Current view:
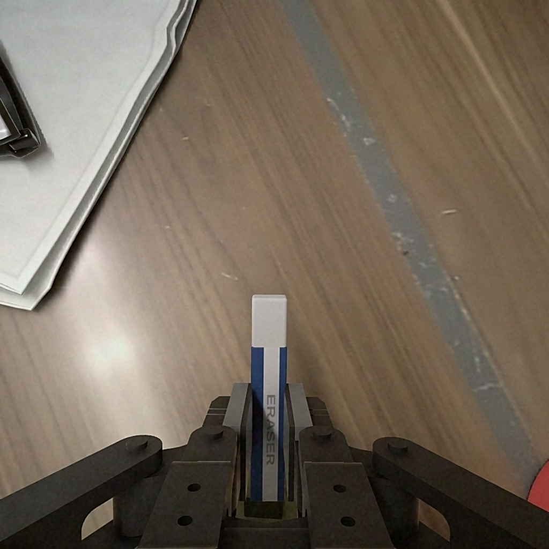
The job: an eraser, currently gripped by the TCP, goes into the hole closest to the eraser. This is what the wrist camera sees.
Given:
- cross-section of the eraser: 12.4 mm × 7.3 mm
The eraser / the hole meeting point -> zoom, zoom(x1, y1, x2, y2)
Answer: zoom(190, 389, 350, 549)
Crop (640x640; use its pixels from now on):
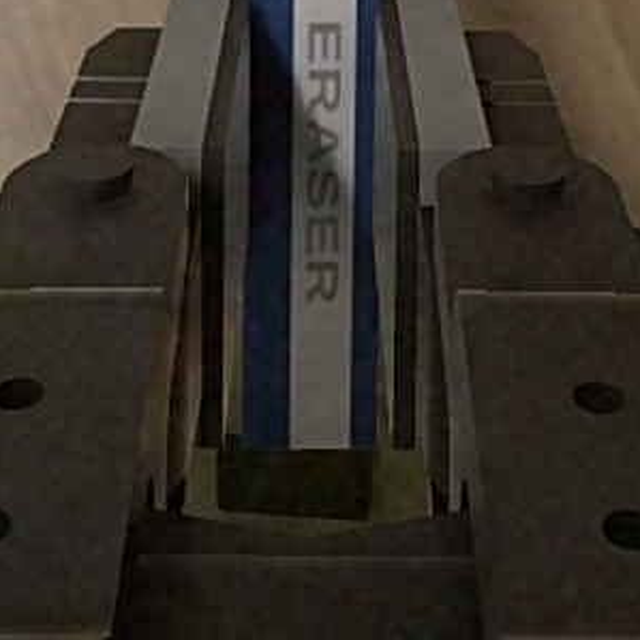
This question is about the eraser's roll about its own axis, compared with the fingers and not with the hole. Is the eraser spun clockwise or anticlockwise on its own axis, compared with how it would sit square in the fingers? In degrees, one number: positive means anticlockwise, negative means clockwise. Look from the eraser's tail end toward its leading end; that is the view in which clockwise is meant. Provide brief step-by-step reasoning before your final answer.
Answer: Across its leading end, its midline runs from (241, 425) to (375, 424)
Square in the fingers, that would run from (242, 425) to (375, 425)
So it's rolled about 1° anticlockwise
Final answer: 1
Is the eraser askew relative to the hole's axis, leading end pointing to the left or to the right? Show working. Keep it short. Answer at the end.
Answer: Leading end at (308, 425)
30 mm back along its center line: (312, 119)
If it were straight, that would be at (350, 121)
The difference has a component of 38.2 px to the left
At about 11.1 px/mm, that's 38.2 / 11.1 = 3.4 mm
Its tail end leans asin(3.4 / 30) = 7° that way, so its leading end points to the right
Final answer: right
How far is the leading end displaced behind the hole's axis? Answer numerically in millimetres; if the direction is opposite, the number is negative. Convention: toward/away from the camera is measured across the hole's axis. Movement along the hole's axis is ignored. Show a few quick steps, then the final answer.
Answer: Leading end at (308, 425), hole at (300, 476)
Gap along the axis ≈ 3.8 mm
Pushed straight in, it lands at (303, 463)
Its miss has a component of 13.8 px away from the viewer
Scale that way ≈ 7.38 px/mm
Offset = 13.8 / 7.38 = 1.9 mm
Final answer: 1.9
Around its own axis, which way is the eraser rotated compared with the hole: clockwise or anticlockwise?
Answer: clockwise
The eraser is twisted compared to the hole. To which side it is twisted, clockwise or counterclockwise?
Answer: Clockwise
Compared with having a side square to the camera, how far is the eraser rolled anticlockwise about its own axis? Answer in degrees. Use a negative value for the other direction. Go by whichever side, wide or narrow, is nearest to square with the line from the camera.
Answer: 1
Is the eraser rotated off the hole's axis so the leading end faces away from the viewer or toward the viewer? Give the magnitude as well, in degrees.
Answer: away, 1 deg
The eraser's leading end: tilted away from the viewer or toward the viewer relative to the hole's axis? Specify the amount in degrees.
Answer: away, 1 deg
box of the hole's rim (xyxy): [216, 432, 389, 523]
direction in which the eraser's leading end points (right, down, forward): [-0.01, 0.99, 0.14]
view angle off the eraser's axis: 54 deg
